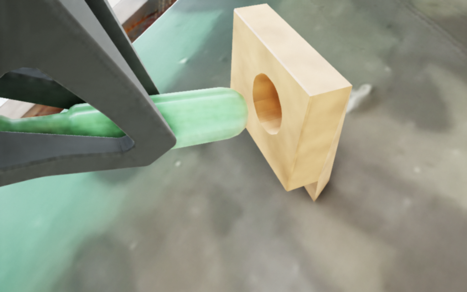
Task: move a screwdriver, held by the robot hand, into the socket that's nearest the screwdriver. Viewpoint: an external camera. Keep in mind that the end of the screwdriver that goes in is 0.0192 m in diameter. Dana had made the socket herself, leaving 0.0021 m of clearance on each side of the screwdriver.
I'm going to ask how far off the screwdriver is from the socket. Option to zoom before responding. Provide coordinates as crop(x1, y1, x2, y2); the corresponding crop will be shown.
crop(90, 0, 350, 260)
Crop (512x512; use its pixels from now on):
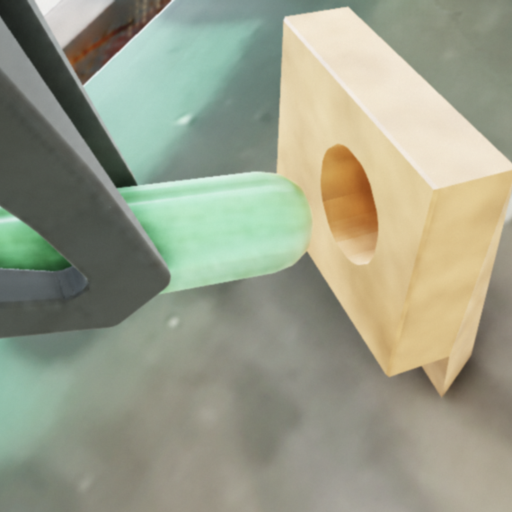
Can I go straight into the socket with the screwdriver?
No. Swing the screwdriver's back end 5° down in the image and 5° away from the camera, pivoting on its leading end. Move the screwdriver 3 mm toward the camera. Then guide it straight in.
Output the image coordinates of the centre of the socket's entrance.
(347, 205)
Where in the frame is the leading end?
(305, 216)
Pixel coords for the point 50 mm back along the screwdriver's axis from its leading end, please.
(37, 257)
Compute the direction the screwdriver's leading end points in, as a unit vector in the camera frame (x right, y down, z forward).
[0.90, -0.18, 0.39]
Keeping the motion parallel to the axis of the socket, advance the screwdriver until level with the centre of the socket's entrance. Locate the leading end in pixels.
(340, 207)
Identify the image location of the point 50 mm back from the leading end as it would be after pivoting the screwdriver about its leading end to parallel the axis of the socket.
(42, 283)
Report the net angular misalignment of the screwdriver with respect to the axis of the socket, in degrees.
7°
